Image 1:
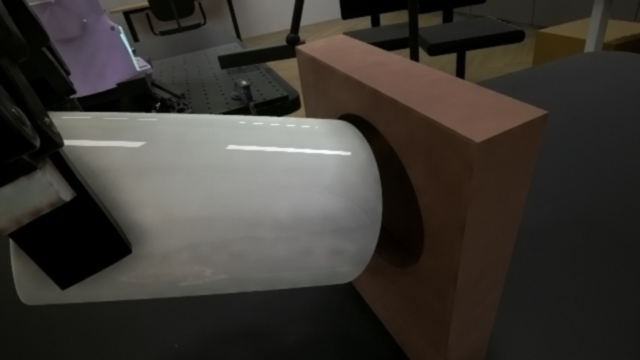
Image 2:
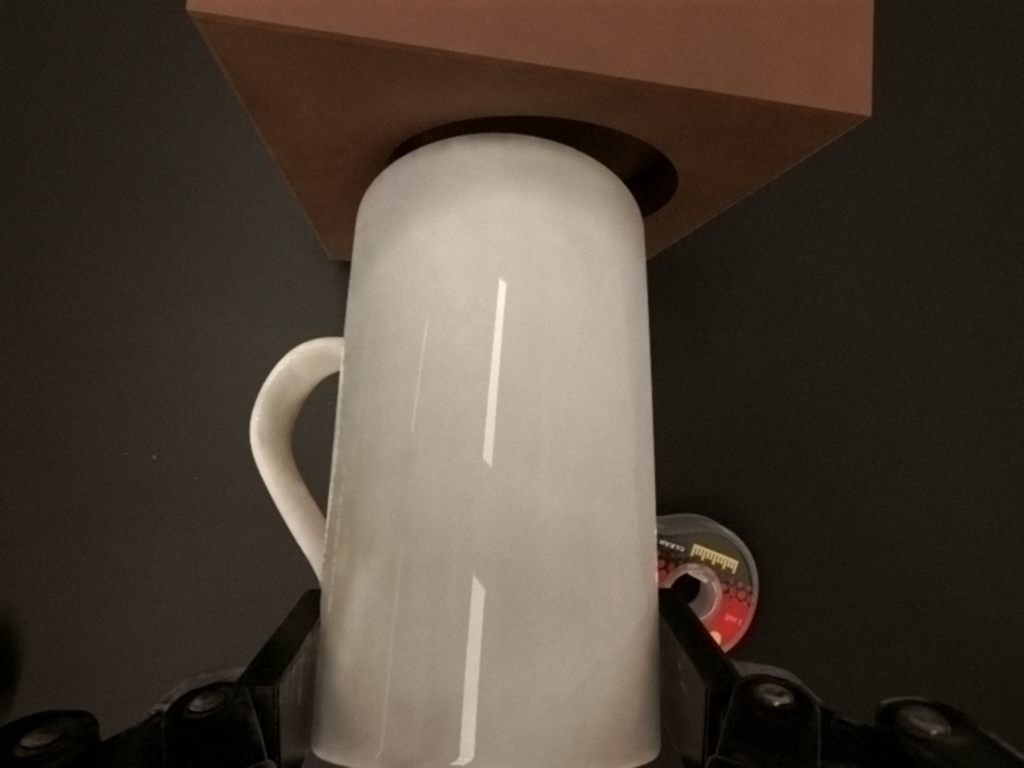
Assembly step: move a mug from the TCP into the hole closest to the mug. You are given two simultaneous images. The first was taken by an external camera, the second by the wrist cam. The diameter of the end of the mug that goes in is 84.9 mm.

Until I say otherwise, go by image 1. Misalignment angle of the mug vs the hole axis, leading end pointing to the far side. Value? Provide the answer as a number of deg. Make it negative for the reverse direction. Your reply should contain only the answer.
15

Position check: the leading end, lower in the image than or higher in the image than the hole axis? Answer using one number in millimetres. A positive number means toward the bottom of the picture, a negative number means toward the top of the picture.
-3.8

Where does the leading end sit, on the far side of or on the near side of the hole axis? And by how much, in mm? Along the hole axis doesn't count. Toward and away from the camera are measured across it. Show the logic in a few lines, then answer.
Image 1: leading end at [332, 200], hole at [369, 192]
Image 2: leading end at [500, 248], hole at [530, 190]
Let g be the gap along the axis, d the offset away from image 1's camera, and s the offset downward in image 1
s ≈ -3.8 mm
In image 1 it looks 19.4 mm out along the axis: 0.91 g + 0.41 d = 19.4
In image 2 it looks -8.2 mm across the axis (right is positive): -0.85 d + 0.53 s = -8.2
Solving: g = 18.0 mm, d = 7.3 mm
Answer: Far side, 7.3 mm

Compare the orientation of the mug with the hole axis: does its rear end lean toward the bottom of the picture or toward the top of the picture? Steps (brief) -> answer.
Leading end at [332, 200]
50 mm back along its center line: [240, 202]
If it were straight, that would be at [243, 239]
The difference has a component of 33.1 px toward the top of the picture
At about 2.1 px/mm, that's 33.1 / 2.1 = 15.8 mm
Its rear end leans asin(15.8 / 50) = 18° that way, so its leading end points toward the bottom of the picture
Answer: Up
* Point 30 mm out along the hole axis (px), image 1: [319, 214]
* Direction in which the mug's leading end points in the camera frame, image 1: [0.87, 0.01, 0.49]
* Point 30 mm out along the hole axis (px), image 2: [525, 288]
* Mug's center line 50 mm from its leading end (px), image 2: [496, 397]
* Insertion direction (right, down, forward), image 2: [0.05, -1.00, 0.05]
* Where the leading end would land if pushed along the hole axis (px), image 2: [503, 190]
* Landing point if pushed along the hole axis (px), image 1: [361, 188]
